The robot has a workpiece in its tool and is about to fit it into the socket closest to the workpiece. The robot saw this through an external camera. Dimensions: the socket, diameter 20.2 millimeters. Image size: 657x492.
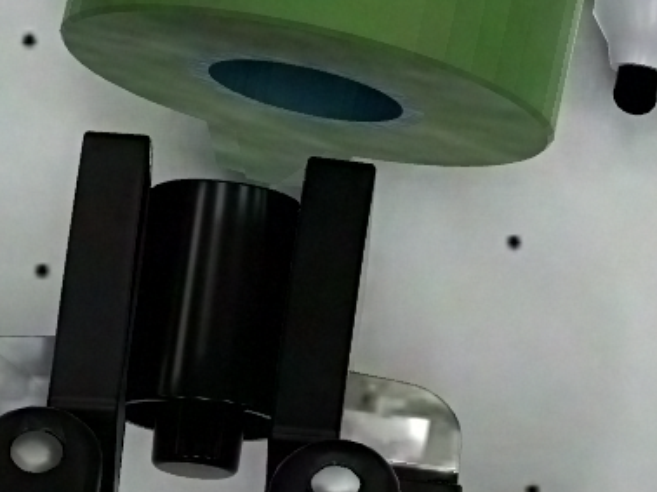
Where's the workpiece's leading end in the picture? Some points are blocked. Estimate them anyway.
(226,198)
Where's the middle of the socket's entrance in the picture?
(305,91)
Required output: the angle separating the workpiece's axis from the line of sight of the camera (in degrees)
76
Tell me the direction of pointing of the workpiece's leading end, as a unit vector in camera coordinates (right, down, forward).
[0.11, -0.96, 0.27]
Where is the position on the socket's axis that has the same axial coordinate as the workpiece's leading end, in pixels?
(278,213)
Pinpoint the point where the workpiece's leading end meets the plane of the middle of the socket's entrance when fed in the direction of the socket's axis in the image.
(254,76)
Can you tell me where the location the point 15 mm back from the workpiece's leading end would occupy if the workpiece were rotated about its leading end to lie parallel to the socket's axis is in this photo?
(194,341)
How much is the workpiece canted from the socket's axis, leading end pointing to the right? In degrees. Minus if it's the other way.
-6
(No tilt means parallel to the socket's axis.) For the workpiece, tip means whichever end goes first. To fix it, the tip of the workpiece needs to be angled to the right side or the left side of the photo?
It needs to be angled to the right side.
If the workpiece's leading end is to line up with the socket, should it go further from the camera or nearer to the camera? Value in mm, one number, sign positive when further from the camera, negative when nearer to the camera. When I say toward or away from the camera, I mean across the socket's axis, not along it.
1.3
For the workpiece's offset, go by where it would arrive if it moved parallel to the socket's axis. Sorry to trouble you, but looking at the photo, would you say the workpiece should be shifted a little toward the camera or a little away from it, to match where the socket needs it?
away
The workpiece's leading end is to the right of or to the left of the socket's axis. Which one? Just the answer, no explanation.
Left
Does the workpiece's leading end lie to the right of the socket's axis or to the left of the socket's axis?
Left
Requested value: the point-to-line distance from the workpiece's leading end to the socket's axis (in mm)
5.5
